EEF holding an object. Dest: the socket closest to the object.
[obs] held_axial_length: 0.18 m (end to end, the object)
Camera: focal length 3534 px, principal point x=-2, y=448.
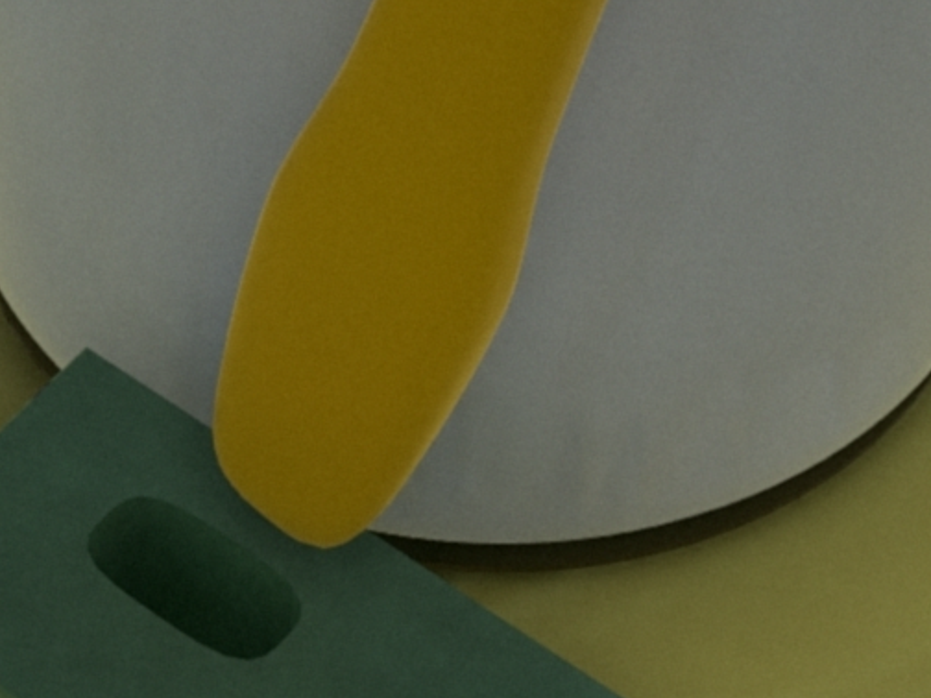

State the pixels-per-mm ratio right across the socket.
10.4
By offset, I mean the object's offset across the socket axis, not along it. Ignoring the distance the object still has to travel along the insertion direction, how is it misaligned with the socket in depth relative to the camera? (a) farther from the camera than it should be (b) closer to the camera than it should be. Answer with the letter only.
a
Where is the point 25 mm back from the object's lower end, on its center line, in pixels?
x=334, y=375
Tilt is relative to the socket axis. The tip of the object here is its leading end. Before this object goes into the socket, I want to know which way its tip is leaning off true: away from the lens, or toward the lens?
Away from the lens
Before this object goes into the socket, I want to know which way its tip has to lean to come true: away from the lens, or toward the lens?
Toward the lens
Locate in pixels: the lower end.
x=281, y=504
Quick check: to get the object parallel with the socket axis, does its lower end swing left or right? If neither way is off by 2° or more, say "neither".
right
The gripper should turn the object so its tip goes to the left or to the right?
So the tip goes to the right.
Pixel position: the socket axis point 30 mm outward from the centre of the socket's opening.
x=195, y=389
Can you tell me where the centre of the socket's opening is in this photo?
x=193, y=576
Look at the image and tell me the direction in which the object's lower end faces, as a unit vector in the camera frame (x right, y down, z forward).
[-0.12, 0.47, 0.87]
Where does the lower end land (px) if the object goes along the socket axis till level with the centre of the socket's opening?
x=279, y=547
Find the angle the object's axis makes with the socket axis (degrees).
12
